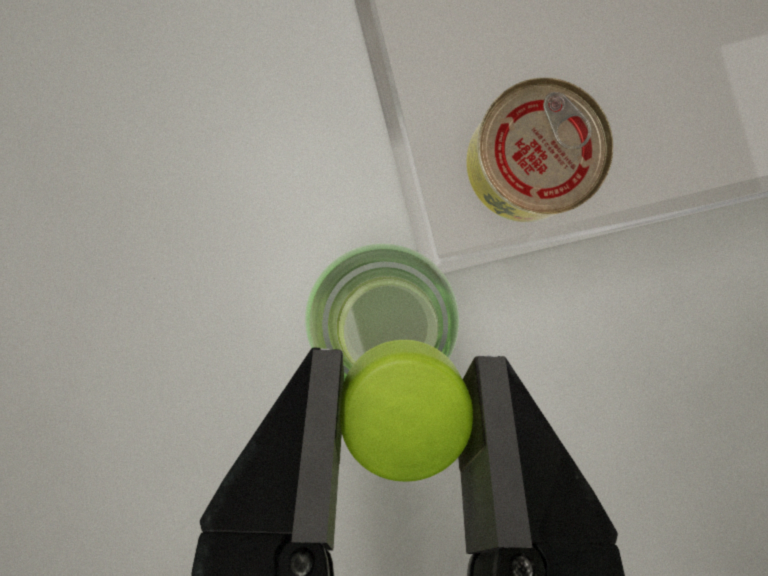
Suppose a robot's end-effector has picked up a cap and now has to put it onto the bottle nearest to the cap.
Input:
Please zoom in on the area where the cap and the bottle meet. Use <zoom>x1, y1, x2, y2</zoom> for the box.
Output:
<zoom>210, 200, 570, 560</zoom>
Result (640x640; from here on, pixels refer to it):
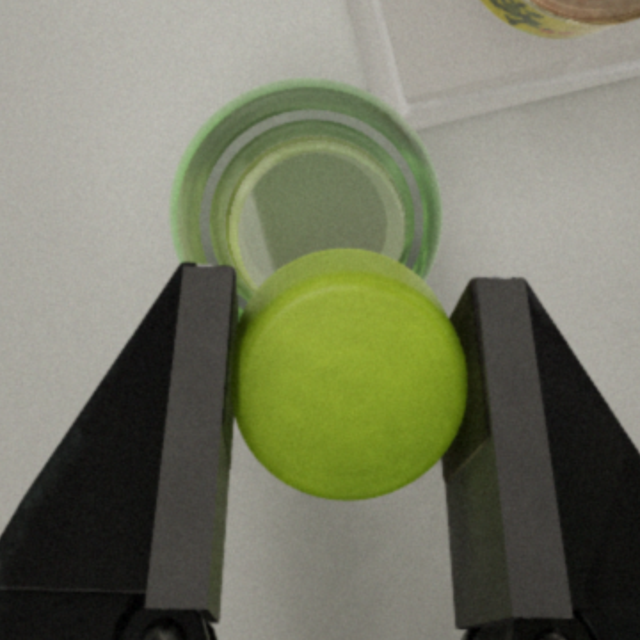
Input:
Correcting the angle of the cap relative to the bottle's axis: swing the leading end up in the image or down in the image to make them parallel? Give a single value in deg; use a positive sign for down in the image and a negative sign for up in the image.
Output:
+8
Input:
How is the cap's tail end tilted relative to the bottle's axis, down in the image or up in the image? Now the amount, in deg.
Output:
8° down
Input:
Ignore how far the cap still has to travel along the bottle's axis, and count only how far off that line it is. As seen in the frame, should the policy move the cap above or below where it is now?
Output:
Above
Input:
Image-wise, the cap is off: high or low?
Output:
Low
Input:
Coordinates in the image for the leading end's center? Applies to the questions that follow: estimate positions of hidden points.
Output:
(343, 355)
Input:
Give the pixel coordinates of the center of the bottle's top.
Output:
(320, 233)
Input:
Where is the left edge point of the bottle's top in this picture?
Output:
(237, 234)
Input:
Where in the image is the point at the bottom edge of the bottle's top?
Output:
(320, 317)
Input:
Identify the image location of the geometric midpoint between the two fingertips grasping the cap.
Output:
(345, 315)
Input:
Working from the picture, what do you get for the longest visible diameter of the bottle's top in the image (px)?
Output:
166
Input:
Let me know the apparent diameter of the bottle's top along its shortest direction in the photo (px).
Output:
164
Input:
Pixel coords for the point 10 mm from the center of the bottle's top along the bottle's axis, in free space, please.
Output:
(324, 239)
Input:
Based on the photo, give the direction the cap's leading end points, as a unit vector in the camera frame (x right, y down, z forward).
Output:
[-0.03, -0.12, 0.99]
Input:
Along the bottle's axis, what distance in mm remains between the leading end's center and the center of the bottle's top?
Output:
Hard to tell when looking along the axis: about 10 to 23 mm. A look from the side would help.
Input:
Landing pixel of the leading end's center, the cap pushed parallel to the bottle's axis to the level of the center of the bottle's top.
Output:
(335, 332)
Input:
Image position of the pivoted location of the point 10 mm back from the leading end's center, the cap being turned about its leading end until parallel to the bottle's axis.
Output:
(350, 374)
